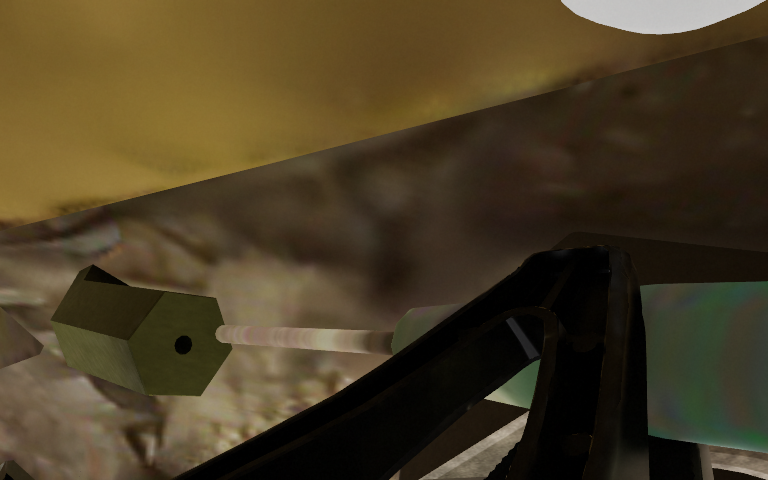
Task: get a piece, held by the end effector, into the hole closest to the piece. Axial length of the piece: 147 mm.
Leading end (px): [220, 333]
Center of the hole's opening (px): [183, 345]
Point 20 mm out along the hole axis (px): [226, 355]
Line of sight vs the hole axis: 29°
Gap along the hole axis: 22.3 mm
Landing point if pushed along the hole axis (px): [172, 323]
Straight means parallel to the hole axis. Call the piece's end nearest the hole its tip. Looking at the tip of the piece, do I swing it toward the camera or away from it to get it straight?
Toward
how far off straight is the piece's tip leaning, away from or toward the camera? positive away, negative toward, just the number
+2°
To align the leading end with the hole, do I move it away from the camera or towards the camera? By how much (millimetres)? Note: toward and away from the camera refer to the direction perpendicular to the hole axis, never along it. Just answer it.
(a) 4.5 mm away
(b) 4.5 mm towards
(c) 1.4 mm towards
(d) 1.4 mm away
a
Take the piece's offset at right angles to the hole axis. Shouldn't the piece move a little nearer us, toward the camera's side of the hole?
No
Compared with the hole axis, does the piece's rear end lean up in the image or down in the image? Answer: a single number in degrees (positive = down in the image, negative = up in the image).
-4
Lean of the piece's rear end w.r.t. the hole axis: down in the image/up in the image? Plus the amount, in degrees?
Up, 4°
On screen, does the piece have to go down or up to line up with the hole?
Down
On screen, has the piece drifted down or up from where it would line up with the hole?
Up
